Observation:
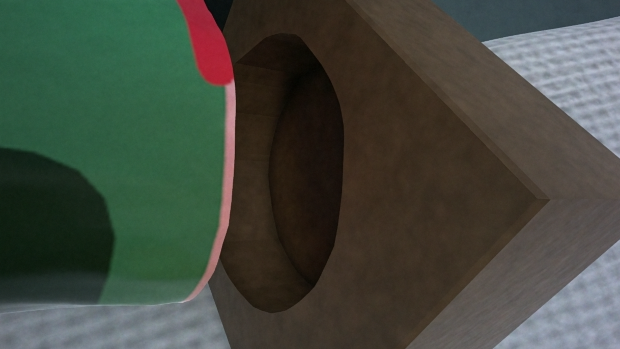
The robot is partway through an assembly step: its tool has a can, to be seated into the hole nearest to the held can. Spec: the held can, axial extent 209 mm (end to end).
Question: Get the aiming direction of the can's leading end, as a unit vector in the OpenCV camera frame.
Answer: [0.81, 0.00, 0.59]
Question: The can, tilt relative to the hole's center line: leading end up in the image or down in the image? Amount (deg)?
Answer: 1 degree up
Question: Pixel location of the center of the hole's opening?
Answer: [260, 172]
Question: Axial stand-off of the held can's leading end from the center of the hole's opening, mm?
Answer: 23.1 mm
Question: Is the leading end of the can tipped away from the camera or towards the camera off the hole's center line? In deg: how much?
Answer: 1 degree towards
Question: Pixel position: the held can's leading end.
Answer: [177, 149]
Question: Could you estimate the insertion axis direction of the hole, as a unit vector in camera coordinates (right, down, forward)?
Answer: [0.80, 0.02, 0.60]
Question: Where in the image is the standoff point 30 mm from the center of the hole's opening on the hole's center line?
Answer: [148, 168]
